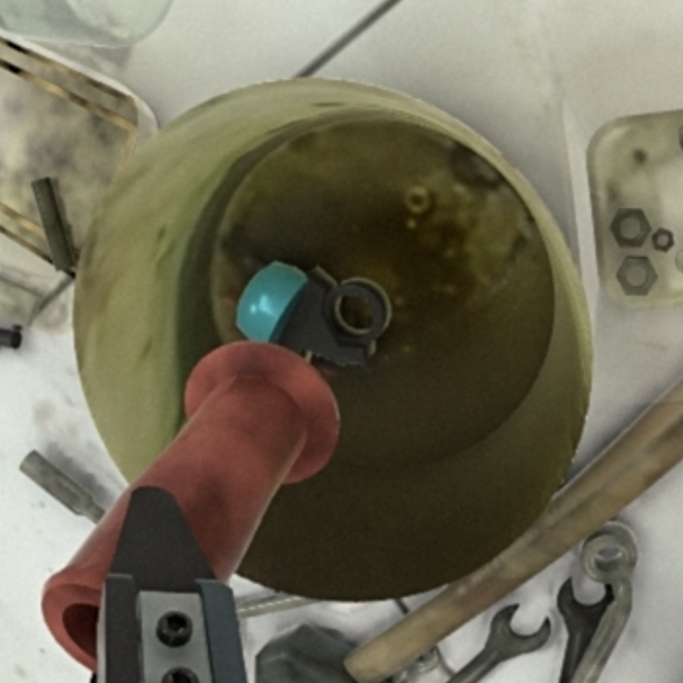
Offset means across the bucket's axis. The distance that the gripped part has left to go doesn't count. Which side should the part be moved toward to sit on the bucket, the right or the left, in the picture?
right

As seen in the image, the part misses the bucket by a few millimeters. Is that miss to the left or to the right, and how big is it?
To the left, 3.1 mm

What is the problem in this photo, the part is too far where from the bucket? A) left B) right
A

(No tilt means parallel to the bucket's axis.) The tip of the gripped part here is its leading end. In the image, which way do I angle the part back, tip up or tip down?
Tip down

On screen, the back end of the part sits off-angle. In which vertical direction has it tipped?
Down

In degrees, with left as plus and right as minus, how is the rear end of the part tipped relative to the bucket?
-2.7°

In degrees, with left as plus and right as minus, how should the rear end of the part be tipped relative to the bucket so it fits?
+2.7°

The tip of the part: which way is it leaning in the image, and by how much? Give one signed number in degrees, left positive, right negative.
2.7°

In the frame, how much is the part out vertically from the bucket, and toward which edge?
6.0 mm, toward the bottom edge

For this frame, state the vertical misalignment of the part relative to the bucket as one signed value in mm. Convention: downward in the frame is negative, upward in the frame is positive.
-6.0 mm

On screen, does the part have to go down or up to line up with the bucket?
Up
